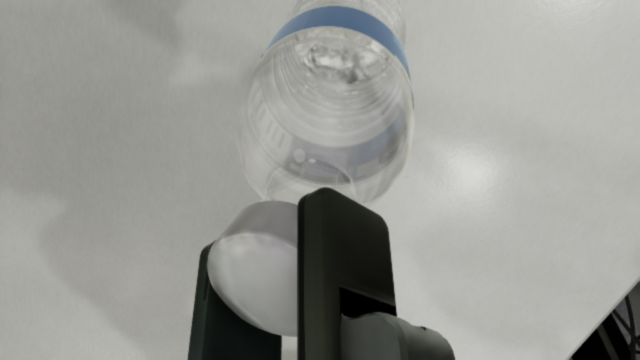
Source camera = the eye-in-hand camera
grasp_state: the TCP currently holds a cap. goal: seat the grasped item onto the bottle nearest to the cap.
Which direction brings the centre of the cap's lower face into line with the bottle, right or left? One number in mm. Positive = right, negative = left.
2.0

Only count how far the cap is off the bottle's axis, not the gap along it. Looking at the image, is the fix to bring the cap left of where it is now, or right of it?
The fix is to bring it right.

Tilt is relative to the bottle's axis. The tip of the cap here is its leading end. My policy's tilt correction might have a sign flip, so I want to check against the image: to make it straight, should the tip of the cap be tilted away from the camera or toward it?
The tip should be tilted away from the camera.

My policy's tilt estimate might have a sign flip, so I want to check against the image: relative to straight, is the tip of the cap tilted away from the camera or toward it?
The tip is tilted toward the camera.

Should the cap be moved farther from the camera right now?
Yes

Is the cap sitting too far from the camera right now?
No

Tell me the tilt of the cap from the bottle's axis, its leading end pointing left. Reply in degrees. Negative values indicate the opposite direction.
-12

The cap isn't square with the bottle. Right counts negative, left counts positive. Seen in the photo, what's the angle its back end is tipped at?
12°

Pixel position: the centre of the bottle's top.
(306, 217)

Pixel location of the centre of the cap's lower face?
(289, 252)

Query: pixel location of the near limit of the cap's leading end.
(299, 202)

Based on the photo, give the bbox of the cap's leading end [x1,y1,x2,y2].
[230, 198, 352, 299]

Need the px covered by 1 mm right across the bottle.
3.9

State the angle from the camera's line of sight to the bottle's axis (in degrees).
37°

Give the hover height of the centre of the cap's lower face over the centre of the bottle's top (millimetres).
15.9 mm

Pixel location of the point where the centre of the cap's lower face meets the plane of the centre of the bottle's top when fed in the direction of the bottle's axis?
(299, 211)

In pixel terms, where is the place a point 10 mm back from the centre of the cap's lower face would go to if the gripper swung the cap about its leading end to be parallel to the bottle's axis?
(282, 283)
